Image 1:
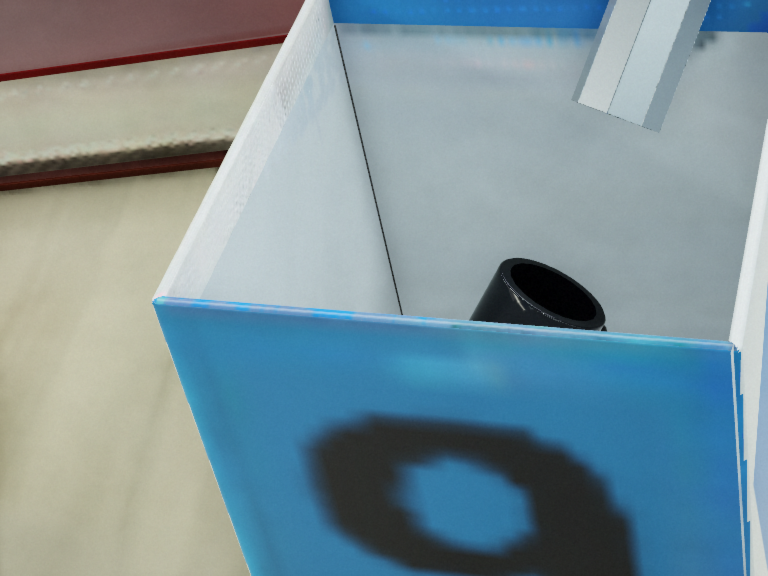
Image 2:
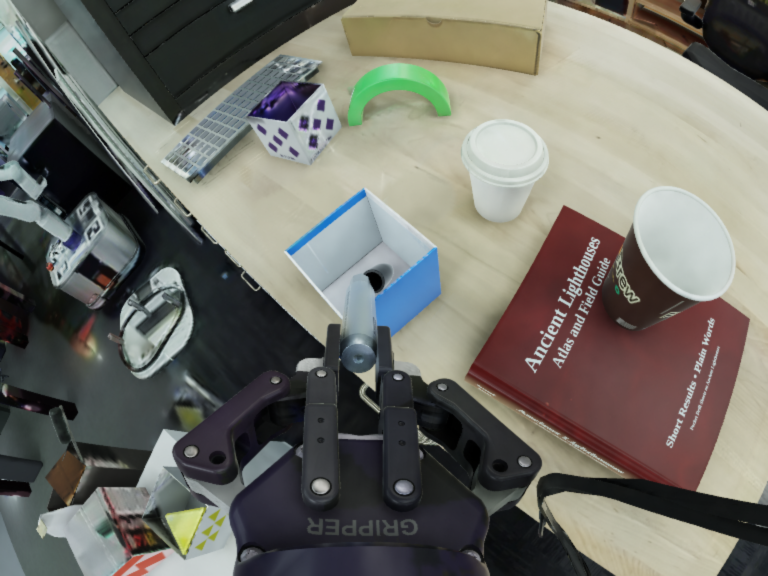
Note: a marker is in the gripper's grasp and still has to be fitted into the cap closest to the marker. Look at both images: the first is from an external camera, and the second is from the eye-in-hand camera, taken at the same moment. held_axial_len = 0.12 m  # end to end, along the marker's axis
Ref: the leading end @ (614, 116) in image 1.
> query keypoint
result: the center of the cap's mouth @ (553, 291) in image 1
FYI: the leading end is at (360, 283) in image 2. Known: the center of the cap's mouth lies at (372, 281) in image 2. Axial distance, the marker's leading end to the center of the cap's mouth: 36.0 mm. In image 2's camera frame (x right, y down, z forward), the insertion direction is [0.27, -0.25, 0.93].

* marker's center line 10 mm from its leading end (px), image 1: (635, 61)
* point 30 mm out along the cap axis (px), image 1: (632, 156)
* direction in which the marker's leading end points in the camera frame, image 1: [-0.35, 0.93, 0.13]
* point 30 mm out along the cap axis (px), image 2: (361, 290)
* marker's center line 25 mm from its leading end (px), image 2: (359, 294)
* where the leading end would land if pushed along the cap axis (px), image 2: (373, 273)
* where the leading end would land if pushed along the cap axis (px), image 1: (519, 283)
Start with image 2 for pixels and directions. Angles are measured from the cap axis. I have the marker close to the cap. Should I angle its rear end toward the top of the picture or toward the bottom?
Top
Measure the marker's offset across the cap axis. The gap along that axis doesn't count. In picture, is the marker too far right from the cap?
Yes
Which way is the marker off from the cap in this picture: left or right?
right
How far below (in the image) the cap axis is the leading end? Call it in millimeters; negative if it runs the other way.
-7.5
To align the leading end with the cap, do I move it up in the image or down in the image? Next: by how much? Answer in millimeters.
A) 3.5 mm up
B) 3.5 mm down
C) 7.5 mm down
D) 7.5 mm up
C
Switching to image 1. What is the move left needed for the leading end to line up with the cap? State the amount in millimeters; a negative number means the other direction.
-6.1
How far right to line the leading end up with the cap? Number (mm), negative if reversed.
6.1
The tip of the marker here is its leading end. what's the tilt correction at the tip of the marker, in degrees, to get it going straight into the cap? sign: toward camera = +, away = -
-17°
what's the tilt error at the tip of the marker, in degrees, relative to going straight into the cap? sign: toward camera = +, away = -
+17°
